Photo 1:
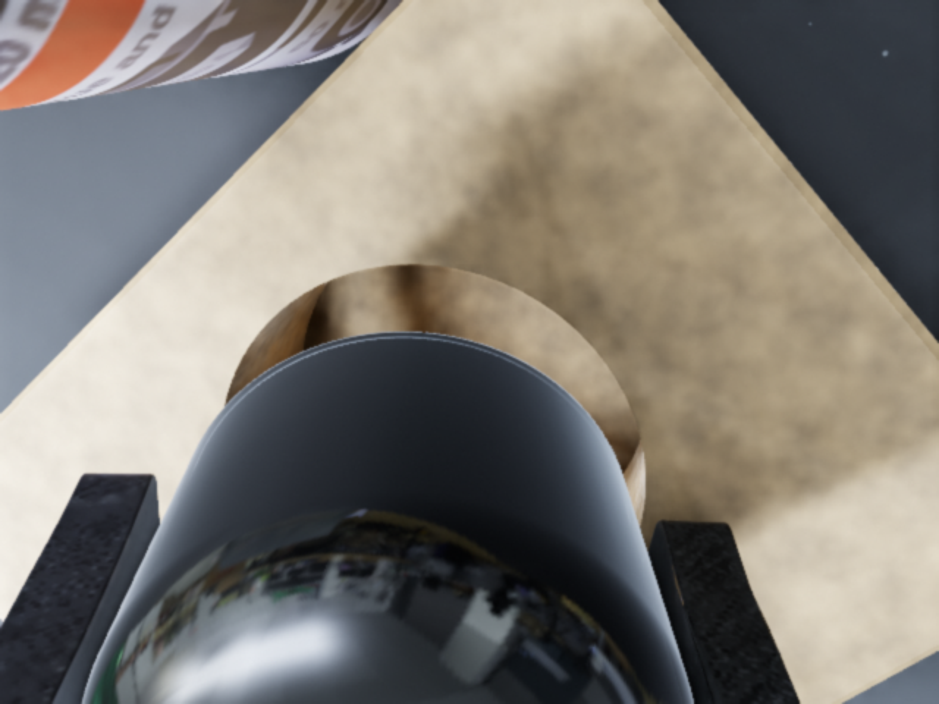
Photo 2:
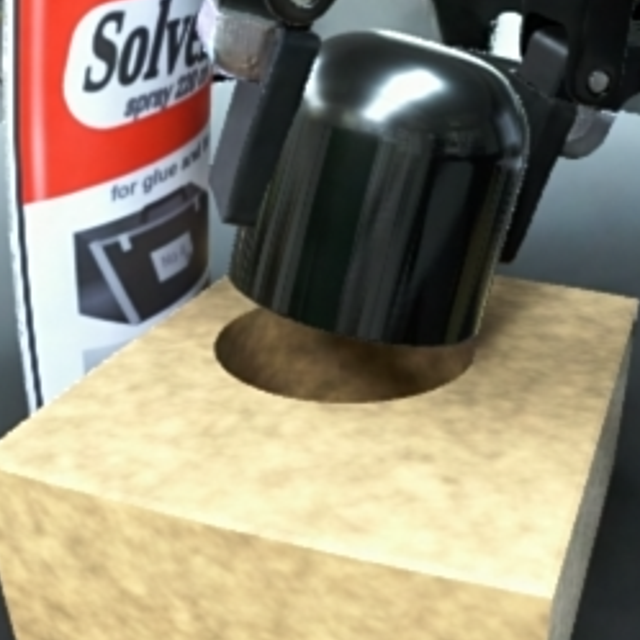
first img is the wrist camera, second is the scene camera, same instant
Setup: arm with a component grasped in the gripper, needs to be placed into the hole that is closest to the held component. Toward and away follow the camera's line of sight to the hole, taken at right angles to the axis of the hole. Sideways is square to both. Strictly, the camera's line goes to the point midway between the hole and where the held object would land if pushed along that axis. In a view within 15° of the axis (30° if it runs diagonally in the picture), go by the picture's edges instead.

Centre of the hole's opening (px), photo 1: (425, 475)
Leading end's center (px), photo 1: (406, 543)
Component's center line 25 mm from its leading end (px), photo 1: (396, 686)
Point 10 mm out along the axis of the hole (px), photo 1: (406, 513)
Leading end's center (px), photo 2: (354, 295)
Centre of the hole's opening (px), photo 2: (344, 343)
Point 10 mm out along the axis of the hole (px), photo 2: (345, 298)
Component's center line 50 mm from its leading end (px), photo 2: (421, 53)
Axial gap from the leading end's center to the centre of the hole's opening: 11.5 mm
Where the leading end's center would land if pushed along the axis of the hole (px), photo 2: (352, 348)
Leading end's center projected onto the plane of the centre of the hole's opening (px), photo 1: (428, 497)
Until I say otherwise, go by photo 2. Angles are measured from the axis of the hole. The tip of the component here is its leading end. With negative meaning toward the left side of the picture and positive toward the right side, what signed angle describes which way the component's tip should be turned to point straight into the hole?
+11°
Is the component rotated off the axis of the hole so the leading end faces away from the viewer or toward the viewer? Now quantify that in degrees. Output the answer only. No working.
Toward, 4°
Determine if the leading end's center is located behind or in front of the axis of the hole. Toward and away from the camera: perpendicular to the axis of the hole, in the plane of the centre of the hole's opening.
In front
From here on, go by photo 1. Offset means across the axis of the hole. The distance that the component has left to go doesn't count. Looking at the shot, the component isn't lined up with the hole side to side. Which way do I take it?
Left
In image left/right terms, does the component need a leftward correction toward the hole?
Yes
